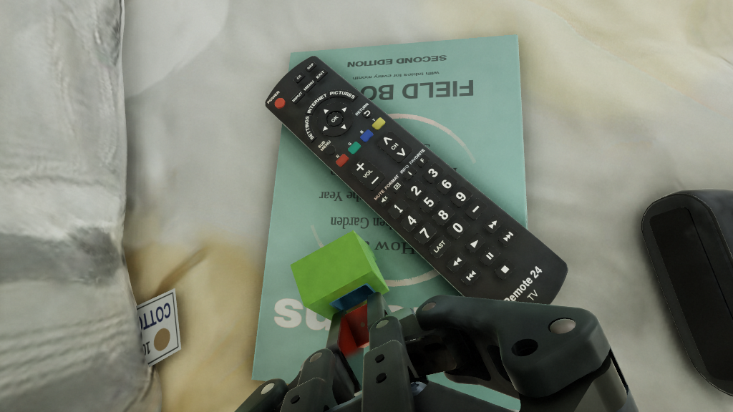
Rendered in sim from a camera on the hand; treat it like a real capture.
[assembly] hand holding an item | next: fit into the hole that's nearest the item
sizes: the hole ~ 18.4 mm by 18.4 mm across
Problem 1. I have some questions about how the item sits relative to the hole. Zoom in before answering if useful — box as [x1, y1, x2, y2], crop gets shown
[310, 240, 410, 340]
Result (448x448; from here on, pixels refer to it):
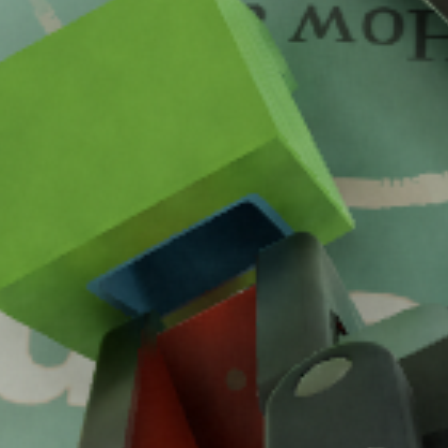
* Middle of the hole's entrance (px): (198, 262)
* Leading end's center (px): (223, 314)
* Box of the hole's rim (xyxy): [93, 197, 293, 321]
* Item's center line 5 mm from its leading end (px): (241, 357)
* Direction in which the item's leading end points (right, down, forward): [-0.40, -0.81, 0.43]
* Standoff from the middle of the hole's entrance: 3.8 mm
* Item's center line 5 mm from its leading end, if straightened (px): (241, 355)
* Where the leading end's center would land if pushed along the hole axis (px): (210, 283)

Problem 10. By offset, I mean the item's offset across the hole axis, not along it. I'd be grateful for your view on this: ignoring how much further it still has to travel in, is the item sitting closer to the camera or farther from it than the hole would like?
farther

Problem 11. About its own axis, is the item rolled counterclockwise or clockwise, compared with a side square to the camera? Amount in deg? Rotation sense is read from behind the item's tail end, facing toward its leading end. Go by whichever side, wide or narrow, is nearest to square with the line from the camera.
Counterclockwise, 10.5°

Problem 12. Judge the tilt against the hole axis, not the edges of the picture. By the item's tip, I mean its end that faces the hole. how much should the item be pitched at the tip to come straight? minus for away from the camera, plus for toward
-7.6°

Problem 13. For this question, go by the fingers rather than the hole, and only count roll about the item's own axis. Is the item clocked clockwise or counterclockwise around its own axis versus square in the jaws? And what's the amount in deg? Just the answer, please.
Clockwise, 0.4°
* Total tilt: 7.6°
